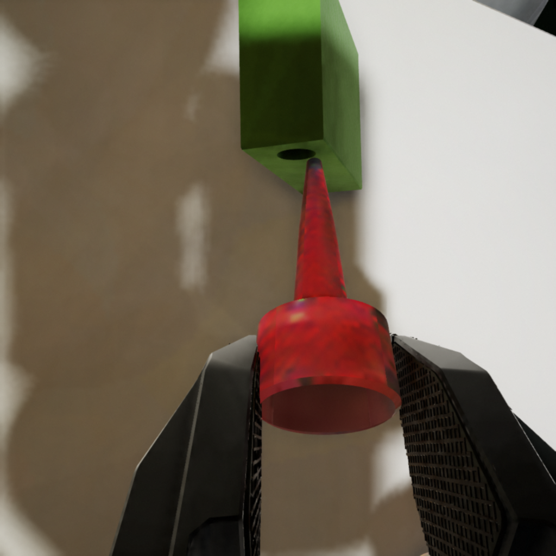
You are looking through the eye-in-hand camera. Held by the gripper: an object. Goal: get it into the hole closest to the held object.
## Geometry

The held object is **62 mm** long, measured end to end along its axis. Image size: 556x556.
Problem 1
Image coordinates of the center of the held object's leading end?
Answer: (313, 162)

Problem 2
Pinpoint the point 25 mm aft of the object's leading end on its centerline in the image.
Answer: (318, 246)

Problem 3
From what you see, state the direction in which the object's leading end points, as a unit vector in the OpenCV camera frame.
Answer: [0.00, -0.84, 0.54]

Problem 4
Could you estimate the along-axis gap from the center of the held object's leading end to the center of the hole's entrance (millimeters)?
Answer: 2.8

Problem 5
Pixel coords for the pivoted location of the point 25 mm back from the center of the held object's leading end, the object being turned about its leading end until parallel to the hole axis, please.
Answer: (316, 266)

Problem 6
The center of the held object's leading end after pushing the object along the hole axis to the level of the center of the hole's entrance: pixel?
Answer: (313, 151)

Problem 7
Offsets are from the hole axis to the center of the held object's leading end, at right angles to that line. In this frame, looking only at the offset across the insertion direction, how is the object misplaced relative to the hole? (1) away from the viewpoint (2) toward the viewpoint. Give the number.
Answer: 2

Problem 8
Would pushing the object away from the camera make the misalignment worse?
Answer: No

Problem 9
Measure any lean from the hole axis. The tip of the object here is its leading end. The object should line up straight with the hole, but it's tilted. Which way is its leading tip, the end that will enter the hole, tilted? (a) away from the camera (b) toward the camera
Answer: a

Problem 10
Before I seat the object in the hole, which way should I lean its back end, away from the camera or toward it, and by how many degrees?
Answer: Away from the camera, by 30 degrees.
